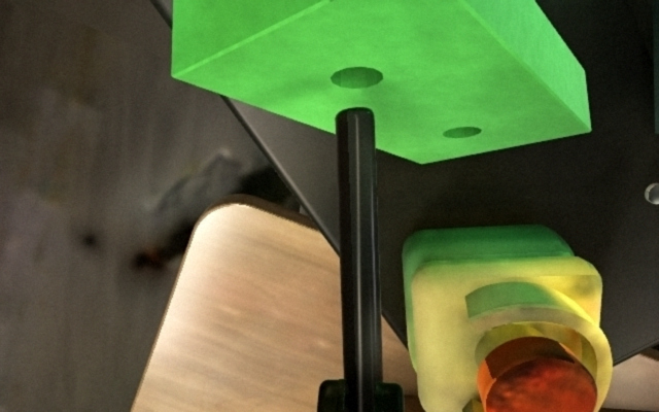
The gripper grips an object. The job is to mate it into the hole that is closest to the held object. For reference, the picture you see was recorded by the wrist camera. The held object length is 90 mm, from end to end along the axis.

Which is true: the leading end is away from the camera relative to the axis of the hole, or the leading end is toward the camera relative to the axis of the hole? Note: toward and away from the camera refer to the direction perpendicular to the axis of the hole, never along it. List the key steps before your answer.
Leading end at [354, 109], hole at [356, 78]
Gap along the axis ≈ 9.2 mm
Pushed straight in, it lands at [353, 73]
Its miss has a component of 4.9 px toward the camera
Scale that way ≈ 1.66 px/mm
Offset = 4.9 / 1.66 = 3.0 mm
=> Toward

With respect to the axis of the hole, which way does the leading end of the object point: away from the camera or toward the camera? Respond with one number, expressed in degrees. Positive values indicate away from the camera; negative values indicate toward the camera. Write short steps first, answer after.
If it were straight, the object would be seen about 70° from end-on
It's seen about 79° from end-on
Its rear end leans 79 - 70 = 9° away from the camera, so its leading end points toward the camera
=> -9

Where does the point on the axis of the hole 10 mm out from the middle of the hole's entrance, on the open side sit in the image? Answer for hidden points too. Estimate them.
[358, 116]

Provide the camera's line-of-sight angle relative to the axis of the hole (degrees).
67 deg

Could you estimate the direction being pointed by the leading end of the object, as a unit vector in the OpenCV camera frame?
[-0.04, -1.00, -0.01]

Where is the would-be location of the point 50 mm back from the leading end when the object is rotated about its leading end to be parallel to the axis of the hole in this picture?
[362, 317]
